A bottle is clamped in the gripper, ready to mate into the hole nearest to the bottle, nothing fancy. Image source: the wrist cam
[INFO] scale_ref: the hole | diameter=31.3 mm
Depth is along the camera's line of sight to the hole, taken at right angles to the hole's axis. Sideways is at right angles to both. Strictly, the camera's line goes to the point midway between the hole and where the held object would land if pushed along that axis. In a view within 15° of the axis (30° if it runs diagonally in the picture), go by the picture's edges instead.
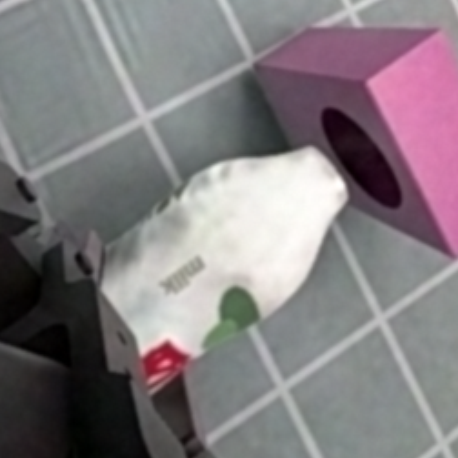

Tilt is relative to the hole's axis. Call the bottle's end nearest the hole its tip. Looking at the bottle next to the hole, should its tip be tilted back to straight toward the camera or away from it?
Its tip should be tilted back away from the camera.
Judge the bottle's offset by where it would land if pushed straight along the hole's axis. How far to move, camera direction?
8.0 mm toward the camera.
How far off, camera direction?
8.0 mm too far from the camera.
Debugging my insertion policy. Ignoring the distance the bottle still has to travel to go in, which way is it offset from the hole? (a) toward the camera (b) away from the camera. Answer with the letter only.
b
